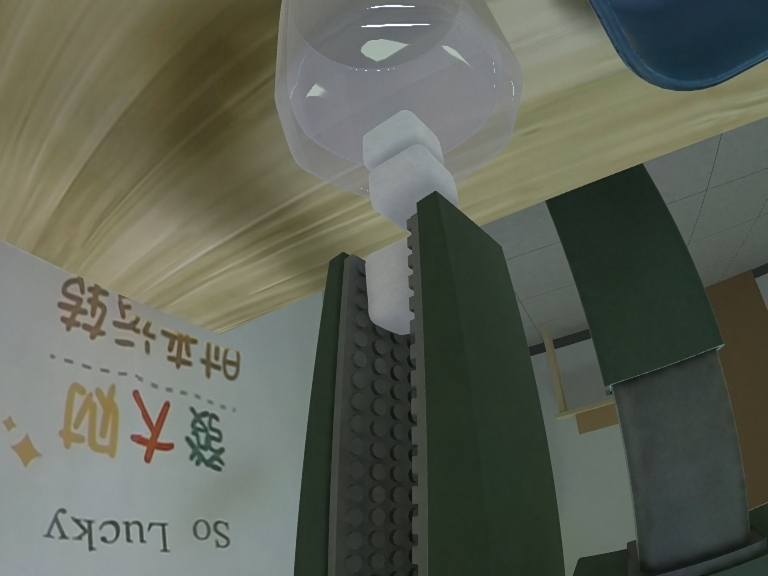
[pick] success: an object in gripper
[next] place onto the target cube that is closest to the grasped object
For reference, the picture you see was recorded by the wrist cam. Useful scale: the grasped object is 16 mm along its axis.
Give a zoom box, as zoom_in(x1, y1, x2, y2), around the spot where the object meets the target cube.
zoom_in(320, 160, 500, 340)
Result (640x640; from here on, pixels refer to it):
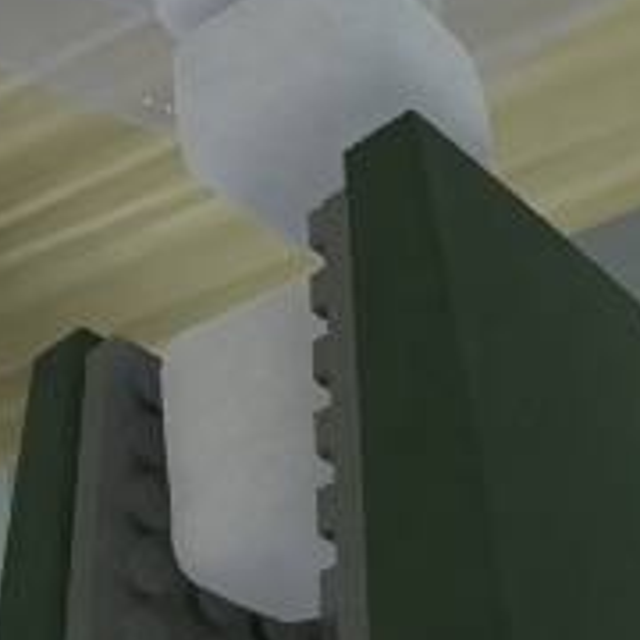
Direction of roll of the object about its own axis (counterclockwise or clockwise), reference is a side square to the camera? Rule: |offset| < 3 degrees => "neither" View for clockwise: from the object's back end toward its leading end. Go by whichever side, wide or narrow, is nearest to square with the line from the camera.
counterclockwise
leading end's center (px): (312,322)
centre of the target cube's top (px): (346,181)
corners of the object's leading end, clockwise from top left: (146,332), (370,225), (474,315), (265,403)
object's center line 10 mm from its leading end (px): (332,472)
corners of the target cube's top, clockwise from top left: (180,179), (381,67), (503,186), (317,276)
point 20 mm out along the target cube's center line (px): (395,462)
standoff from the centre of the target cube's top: 10 mm
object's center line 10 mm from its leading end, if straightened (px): (334,472)
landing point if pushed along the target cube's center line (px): (292,190)
